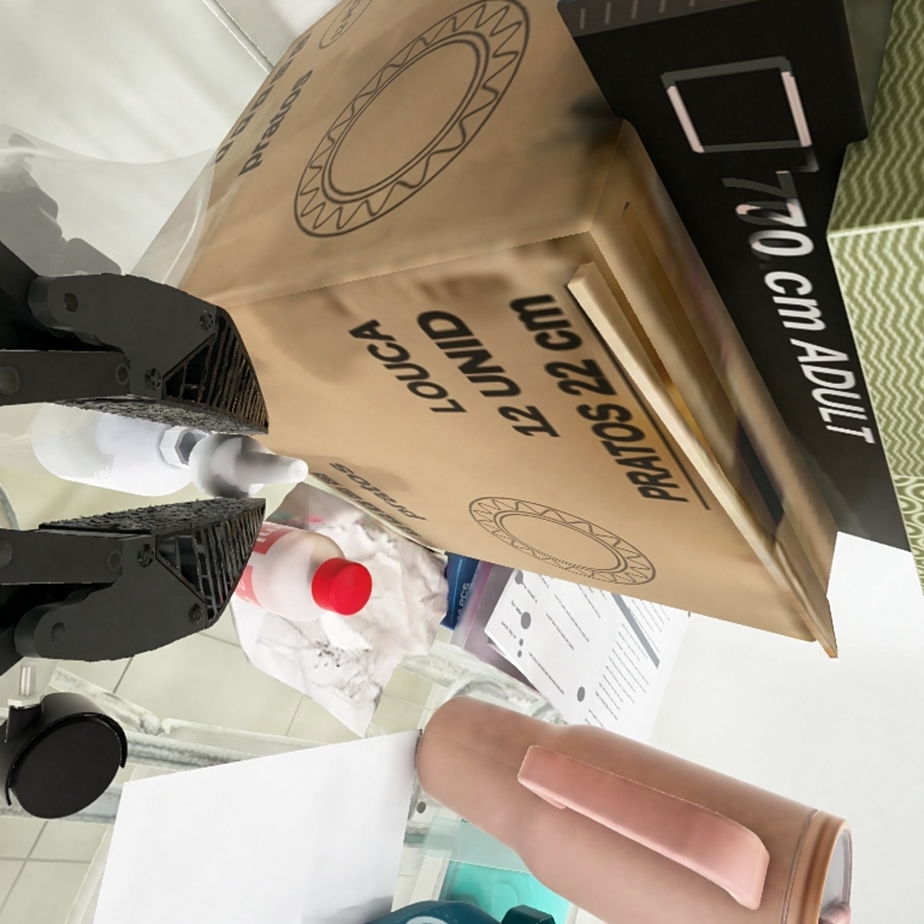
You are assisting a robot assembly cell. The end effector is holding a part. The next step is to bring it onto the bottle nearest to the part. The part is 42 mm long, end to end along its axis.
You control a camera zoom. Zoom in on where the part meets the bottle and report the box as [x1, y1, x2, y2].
[100, 350, 330, 580]
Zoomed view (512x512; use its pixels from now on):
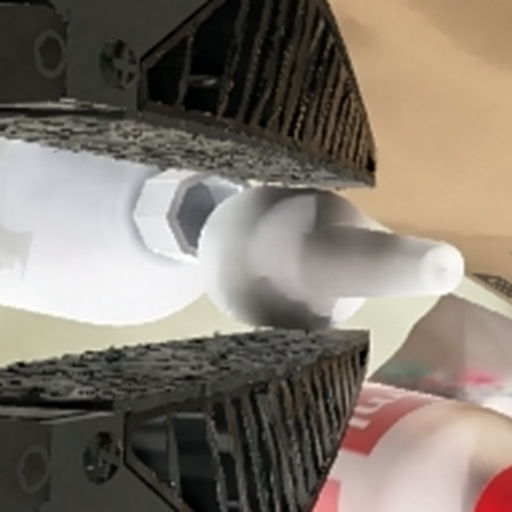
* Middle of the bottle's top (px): (215, 216)
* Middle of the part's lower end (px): (262, 256)
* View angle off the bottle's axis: 25°
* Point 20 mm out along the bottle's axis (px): (282, 221)
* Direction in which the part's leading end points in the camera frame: [-0.76, -0.03, 0.65]
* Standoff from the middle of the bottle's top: 22 mm
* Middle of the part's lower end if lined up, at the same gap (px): (289, 221)
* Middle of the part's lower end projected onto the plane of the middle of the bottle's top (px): (190, 248)
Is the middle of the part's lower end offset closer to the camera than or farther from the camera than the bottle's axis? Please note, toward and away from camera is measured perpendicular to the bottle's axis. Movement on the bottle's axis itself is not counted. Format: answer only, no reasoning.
Closer
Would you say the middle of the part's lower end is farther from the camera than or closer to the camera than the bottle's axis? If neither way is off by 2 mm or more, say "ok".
Closer
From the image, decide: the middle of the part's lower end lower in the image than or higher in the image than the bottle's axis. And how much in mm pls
Lower, 5 mm
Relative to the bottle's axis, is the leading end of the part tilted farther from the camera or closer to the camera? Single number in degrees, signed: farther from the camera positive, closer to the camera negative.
-1
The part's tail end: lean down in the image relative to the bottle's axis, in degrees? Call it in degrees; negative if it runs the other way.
-1
